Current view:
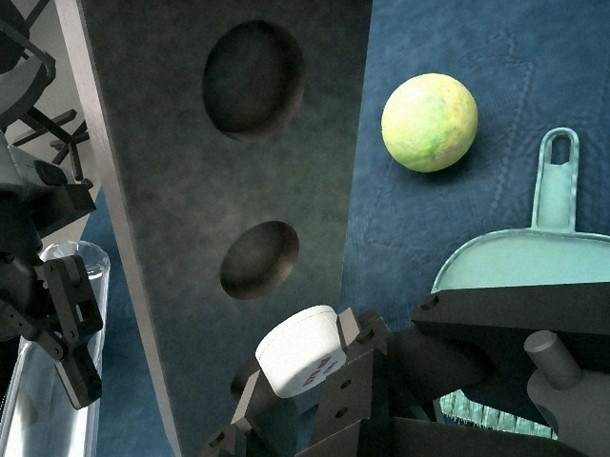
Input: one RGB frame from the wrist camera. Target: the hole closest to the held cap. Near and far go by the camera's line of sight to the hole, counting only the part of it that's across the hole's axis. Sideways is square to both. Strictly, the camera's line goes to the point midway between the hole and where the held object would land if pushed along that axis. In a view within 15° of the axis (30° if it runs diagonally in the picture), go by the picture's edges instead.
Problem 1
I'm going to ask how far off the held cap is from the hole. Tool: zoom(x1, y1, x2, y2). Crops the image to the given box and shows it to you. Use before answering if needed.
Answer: zoom(110, 210, 330, 430)
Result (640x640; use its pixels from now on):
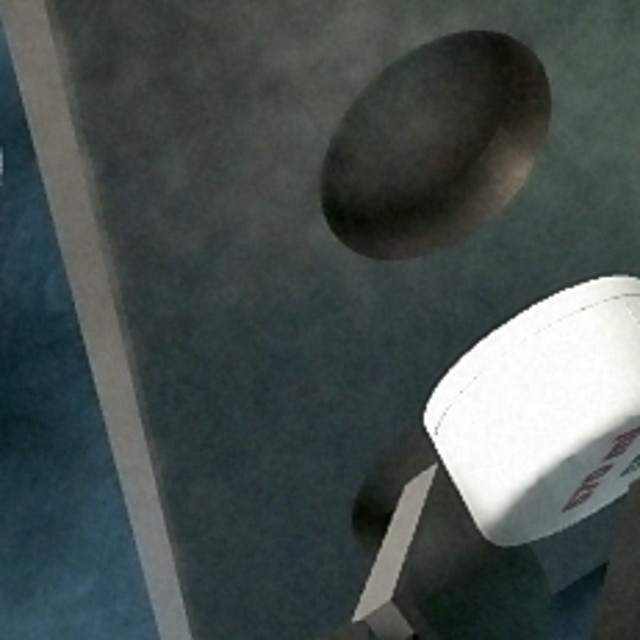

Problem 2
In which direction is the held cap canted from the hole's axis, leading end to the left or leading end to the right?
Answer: Right

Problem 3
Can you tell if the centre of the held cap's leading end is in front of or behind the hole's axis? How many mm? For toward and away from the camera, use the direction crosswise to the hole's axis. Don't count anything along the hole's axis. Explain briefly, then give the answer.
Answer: Leading end at (537, 354), hole at (441, 149)
Gap along the axis ≈ 29.1 mm
Pushed straight in, it lands at (422, 224)
Its miss has a component of 42.1 px away from the viewer
Scale that way ≈ 4.82 px/mm
Offset = 42.1 / 4.82 = 8.7 mm
Answer: Behind, 8.7 mm

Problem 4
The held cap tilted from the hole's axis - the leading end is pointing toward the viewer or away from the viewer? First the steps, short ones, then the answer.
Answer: If it were straight, the held cap would be seen about 57° from end-on
It's seen about 70° from end-on
Its tail end leans 70 - 57 = 13° away from the viewer, so its leading end points toward the viewer
Answer: Toward
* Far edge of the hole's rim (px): (498, 213)
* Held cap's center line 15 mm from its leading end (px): (600, 457)
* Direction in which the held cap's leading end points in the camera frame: [-0.51, -0.69, 0.51]
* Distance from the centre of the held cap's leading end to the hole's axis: 12.6 mm
